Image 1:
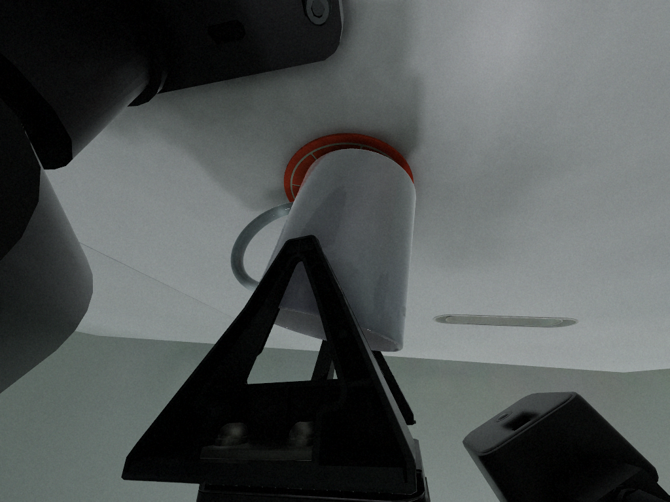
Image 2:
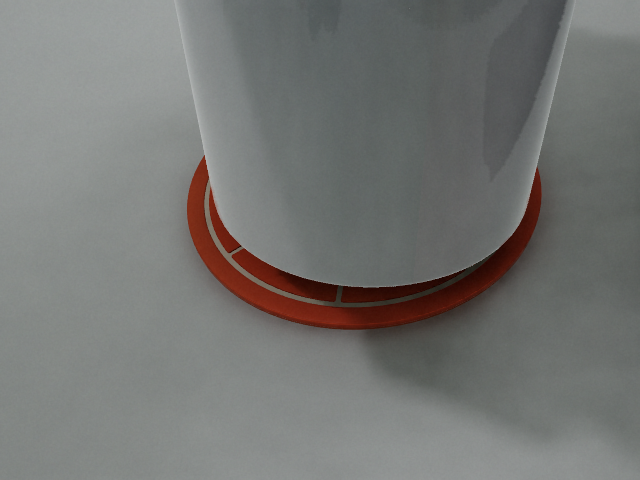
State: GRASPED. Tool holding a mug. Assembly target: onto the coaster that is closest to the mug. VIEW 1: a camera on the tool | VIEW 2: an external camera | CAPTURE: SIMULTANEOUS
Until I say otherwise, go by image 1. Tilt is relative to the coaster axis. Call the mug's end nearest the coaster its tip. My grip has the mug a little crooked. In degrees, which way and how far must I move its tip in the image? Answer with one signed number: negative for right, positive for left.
9°

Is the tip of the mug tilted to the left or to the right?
The tip is tilted to the right.

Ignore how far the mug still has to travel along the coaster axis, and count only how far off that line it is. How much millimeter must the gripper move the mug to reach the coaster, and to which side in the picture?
8 mm to the left

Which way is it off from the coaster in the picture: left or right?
Right

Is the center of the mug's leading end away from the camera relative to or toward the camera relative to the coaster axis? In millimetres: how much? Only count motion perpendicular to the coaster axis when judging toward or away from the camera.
toward, 11 mm

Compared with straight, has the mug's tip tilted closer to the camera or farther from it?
Closer to the camera.

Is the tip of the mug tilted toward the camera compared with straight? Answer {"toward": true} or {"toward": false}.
{"toward": true}
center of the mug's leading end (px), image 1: (358, 194)
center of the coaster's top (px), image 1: (347, 195)
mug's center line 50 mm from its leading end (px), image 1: (343, 254)
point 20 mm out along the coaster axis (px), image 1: (345, 214)
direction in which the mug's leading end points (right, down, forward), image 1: [0.24, -0.86, 0.45]
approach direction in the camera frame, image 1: [0.09, -0.86, 0.51]
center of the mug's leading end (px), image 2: (368, 185)
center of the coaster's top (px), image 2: (358, 177)
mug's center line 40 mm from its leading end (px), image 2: (370, 33)
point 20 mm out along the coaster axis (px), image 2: (354, 121)
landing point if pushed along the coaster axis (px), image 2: (369, 212)
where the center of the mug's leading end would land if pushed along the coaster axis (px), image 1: (358, 184)

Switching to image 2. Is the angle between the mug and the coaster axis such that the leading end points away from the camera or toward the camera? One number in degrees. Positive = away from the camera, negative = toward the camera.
-8

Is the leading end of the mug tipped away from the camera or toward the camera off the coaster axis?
toward
